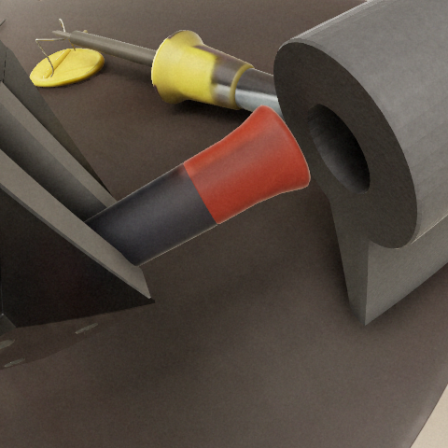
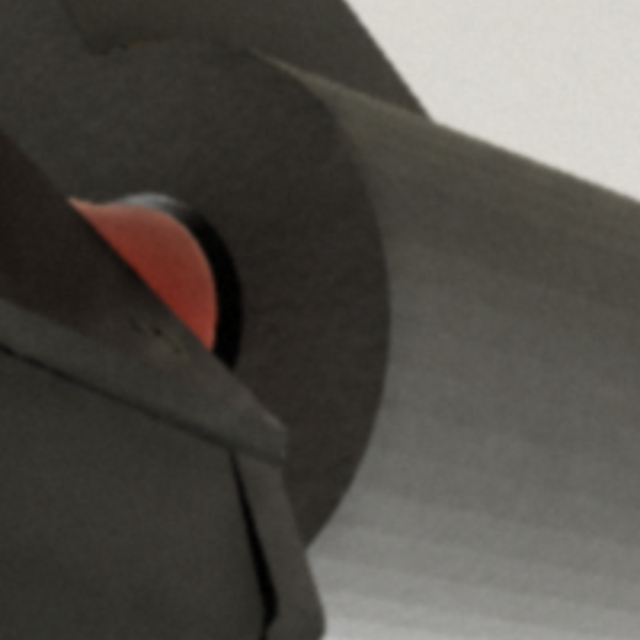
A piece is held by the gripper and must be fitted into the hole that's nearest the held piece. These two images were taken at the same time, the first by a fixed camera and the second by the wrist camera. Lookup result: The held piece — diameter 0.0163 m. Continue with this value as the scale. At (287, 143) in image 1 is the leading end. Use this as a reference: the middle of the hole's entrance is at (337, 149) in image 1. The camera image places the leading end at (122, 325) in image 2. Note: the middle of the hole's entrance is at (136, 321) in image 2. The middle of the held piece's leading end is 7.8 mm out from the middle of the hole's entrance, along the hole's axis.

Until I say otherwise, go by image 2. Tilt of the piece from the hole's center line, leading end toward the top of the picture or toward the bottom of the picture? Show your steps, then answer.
Leading end at (122, 325)
10 mm back along its center line: (28, 286)
If it were straight, that would be at (24, 299)
The difference has a component of 14.0 px toward the top of the picture
At about 15.35 px/mm, that's 14.0 / 15.35 = 0.9 mm
Its back end leans asin(0.9 / 10) = 5° that way, so its leading end points toward the bottom of the picture
Final answer: Down

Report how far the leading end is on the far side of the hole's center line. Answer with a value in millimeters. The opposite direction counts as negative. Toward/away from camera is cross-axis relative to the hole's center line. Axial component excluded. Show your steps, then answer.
Image 2: leading end at (122, 325), hole at (136, 321)
Image 1: leading end at (287, 143), hole at (337, 149)
Let g be the gap along the axis, d the offset away from image 2's camera, and s the offset downward in image 2
s ≈ 0.5 mm
In image 2 it looks 0.8 mm out along the axis: 0.64 g + 0.76 d = 0.8
In image 1 it looks 7.0 mm out along the axis: 0.93 g + 0.02 d - 0.38 s = 7.0
Solving: g = 7.9 mm, d = -5.6 mm
Final answer: -5.6

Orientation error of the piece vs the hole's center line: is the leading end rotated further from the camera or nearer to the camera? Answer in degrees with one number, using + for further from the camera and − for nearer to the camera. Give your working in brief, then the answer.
If it were straight, the piece would be seen about 40° from end-on
It's seen about 40° from end-on
Its back end leans 40 - 40 = 0°
Final answer: 0

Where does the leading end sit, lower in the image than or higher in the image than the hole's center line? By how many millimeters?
Lower, 0.5 mm
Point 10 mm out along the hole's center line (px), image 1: (292, 177)
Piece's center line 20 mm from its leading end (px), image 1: (187, 200)
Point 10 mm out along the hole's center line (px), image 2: (44, 297)
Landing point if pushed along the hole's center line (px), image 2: (195, 343)
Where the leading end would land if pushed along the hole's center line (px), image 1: (322, 122)

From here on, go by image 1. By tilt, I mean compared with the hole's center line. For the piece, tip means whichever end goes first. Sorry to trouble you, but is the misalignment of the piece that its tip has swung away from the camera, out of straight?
No
